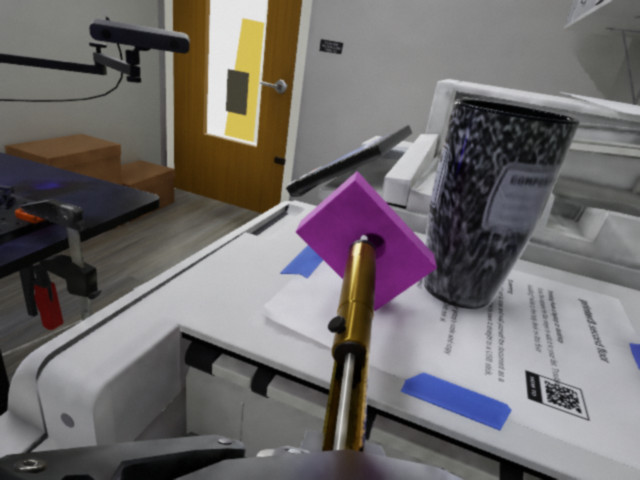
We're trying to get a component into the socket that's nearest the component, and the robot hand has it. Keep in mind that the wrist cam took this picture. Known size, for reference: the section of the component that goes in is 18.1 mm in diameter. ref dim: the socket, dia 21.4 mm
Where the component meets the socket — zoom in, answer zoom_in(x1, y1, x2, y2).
zoom_in(320, 180, 420, 280)
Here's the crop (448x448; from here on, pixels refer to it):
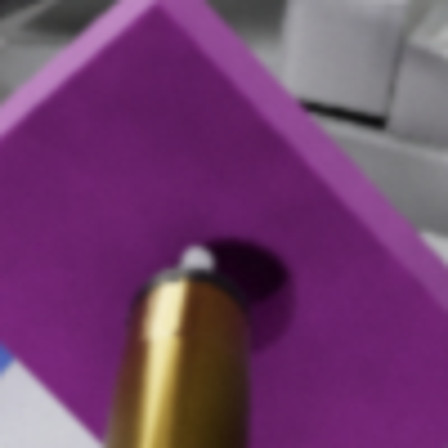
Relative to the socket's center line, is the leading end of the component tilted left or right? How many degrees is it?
0.2° right
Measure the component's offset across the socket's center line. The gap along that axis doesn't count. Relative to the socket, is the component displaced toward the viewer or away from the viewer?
Toward the viewer
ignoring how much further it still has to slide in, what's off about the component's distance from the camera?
it's too close
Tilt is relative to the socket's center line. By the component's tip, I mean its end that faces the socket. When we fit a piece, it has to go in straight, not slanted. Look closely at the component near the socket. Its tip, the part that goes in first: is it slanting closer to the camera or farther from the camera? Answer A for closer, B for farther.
A
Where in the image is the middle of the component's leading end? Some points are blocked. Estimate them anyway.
(197, 260)
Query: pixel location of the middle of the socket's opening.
(230, 298)
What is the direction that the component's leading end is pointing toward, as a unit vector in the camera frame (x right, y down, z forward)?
[0.15, -0.45, 0.88]
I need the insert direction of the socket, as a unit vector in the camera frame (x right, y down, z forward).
[0.14, -0.41, 0.90]
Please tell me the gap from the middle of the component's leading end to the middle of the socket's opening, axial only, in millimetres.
0.4
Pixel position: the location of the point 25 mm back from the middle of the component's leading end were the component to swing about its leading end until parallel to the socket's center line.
(189, 328)
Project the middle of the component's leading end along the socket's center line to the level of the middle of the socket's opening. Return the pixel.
(197, 259)
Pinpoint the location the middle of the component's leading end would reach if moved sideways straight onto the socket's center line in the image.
(230, 299)
